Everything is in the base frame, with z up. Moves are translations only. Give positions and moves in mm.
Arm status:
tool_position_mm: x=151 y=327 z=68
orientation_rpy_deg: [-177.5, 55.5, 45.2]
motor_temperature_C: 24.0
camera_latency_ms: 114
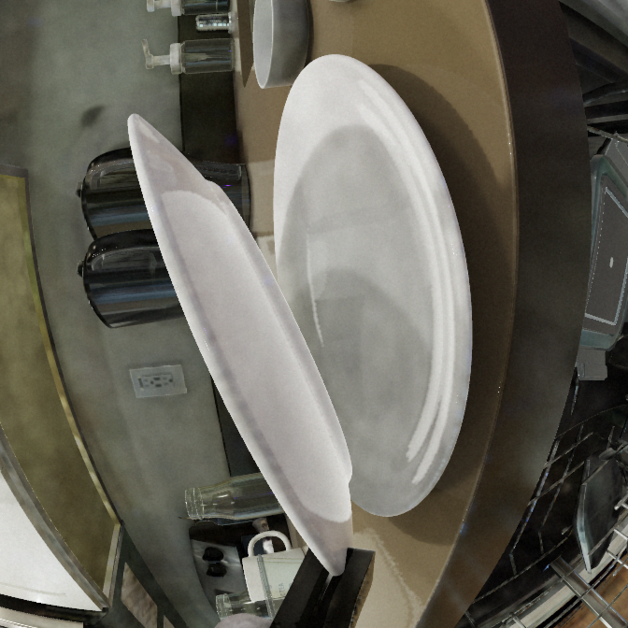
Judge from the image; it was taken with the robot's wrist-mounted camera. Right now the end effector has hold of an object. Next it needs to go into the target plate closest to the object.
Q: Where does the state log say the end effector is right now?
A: x=151 y=327 z=68
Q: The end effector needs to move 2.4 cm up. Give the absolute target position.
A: x=151 y=327 z=92
